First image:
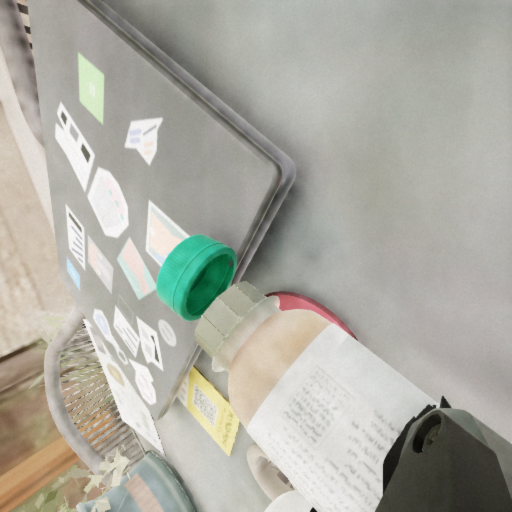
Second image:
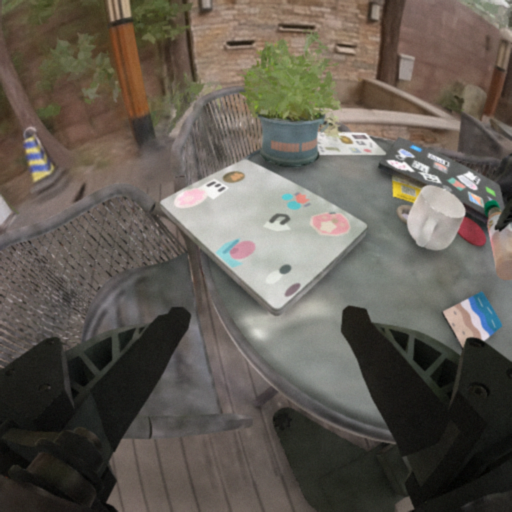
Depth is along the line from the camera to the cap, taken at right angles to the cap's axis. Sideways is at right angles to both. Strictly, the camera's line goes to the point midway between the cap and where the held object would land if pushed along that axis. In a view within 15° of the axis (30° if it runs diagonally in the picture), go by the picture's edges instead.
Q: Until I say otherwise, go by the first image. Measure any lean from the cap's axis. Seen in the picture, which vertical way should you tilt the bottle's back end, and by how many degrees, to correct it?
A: Up, 8°
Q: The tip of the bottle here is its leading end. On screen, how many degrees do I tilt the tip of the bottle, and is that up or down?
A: 8°, down
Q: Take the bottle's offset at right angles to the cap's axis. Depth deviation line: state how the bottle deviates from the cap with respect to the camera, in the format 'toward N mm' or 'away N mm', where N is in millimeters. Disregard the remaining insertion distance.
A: toward 4 mm
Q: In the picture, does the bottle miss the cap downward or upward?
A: It misses downward in the picture.
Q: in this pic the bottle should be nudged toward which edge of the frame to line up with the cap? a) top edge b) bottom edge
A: a
